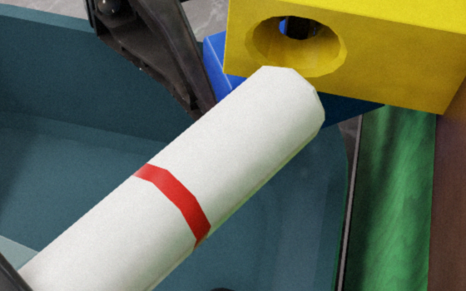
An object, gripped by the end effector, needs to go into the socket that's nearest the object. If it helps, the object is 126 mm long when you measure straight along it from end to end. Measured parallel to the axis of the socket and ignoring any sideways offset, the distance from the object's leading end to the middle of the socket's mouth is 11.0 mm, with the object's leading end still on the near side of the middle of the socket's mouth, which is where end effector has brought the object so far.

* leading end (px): (295, 95)
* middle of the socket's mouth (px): (295, 48)
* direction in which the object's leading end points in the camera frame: [0.69, -0.57, 0.45]
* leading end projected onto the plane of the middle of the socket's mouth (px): (302, 55)
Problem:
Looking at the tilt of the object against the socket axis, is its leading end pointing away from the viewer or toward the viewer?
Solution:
away
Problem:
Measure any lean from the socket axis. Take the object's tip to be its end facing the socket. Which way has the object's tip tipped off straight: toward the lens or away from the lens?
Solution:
Away from the lens, by 4.4°.
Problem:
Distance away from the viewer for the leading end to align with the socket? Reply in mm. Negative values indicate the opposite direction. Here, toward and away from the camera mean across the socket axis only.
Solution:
-2.5
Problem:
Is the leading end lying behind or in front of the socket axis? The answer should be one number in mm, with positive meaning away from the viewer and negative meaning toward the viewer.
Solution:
+2.5
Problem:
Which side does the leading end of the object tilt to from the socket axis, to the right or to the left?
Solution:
right
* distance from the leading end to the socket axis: 3.1 mm
